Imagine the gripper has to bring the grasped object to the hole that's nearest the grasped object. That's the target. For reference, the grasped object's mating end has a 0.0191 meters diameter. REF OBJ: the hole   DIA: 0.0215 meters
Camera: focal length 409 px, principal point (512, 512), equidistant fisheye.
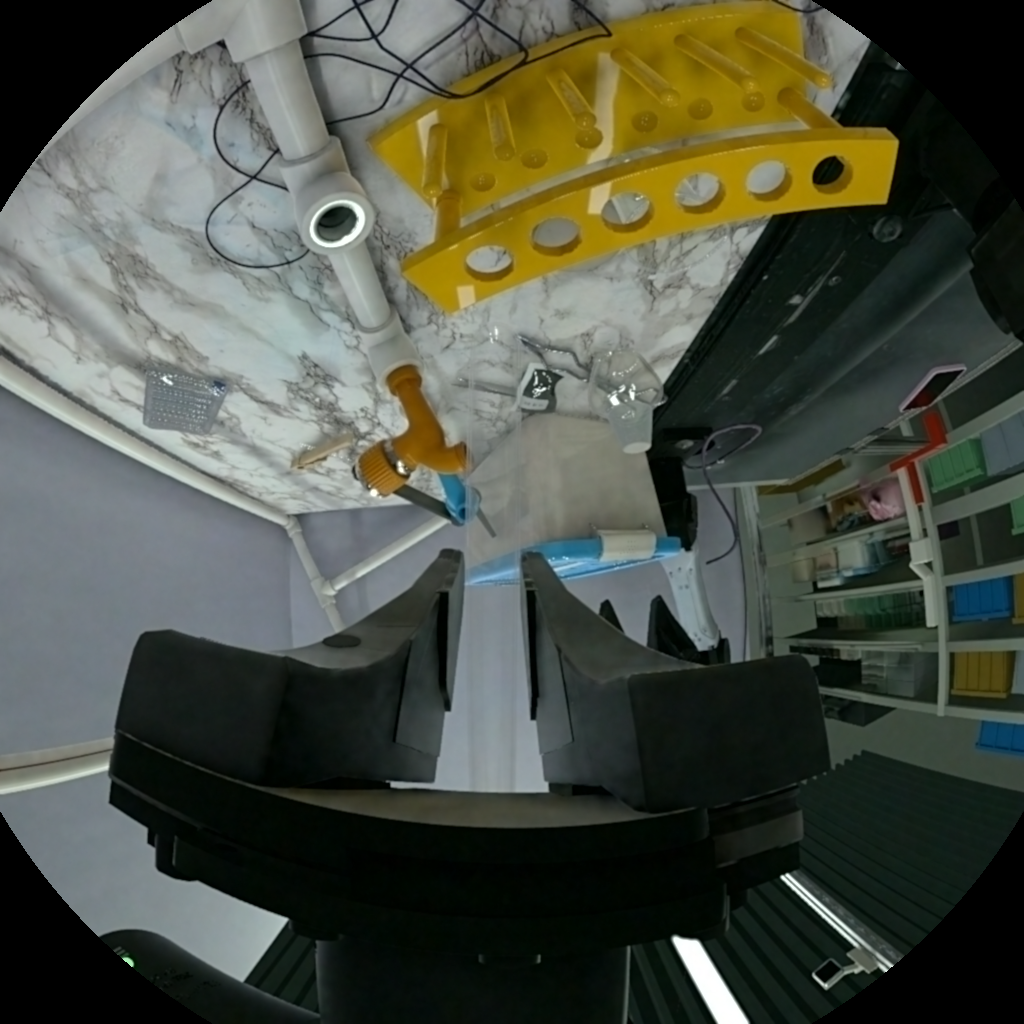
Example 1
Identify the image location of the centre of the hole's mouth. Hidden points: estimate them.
(490, 264)
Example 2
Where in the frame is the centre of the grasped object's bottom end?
(496, 324)
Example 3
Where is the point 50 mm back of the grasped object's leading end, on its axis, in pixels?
(493, 447)
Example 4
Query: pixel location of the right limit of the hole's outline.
(515, 262)
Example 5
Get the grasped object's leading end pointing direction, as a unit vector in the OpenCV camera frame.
[0.01, -1.00, 0.03]
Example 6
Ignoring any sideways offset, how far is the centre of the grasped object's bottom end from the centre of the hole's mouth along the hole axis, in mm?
36.1 mm
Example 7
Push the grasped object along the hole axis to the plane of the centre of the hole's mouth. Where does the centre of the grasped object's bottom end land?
(491, 265)
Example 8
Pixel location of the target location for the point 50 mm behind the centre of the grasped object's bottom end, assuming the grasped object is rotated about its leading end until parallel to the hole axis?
(507, 438)
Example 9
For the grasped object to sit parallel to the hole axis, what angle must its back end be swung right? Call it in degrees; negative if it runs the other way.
+6
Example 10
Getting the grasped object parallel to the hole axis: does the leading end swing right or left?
Left
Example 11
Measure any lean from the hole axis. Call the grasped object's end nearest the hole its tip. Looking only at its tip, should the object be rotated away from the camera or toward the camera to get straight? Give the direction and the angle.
Away from the camera, 11°
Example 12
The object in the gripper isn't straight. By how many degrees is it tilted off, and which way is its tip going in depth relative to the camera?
11°, tip toward the camera
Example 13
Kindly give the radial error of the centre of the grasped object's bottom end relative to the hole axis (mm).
0.6 mm
